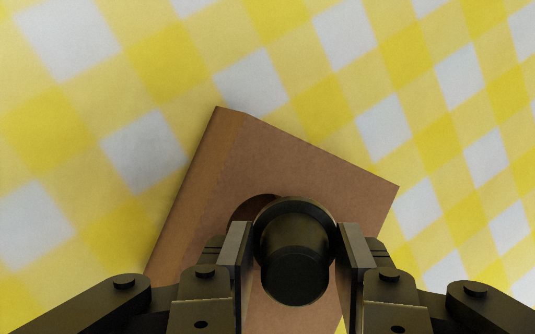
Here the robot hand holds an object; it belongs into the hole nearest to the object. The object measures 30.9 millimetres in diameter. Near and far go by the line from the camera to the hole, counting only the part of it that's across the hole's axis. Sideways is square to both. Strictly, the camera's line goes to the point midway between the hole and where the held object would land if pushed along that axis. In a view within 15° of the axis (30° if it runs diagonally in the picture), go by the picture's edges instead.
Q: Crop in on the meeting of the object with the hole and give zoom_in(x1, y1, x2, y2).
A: zoom_in(200, 54, 480, 334)
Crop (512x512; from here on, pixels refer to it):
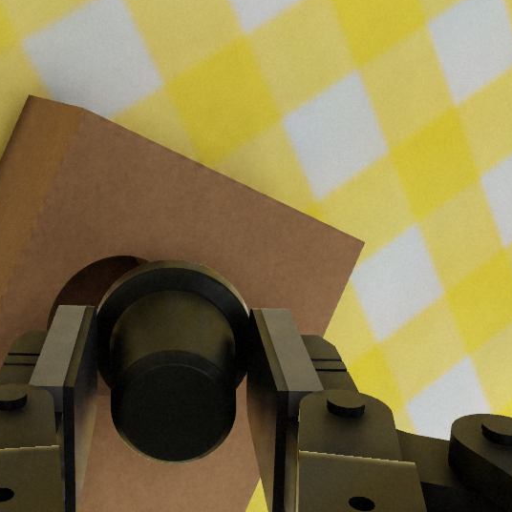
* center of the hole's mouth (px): (116, 326)
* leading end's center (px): (172, 331)
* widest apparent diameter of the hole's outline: 148 px
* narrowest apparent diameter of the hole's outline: 127 px
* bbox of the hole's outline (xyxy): [46, 256, 182, 395]
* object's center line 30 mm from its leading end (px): (173, 403)
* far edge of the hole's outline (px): (165, 363)
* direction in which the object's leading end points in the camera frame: [0.05, -0.25, 0.97]
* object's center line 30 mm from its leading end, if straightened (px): (253, 390)
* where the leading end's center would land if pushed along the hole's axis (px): (134, 303)

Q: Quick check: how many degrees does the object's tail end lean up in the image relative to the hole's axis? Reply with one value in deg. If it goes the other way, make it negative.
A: -19

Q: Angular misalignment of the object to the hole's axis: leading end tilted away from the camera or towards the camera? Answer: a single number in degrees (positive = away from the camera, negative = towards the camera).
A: +19

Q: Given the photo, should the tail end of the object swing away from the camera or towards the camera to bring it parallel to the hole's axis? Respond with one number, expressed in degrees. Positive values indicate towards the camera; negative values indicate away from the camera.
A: -19
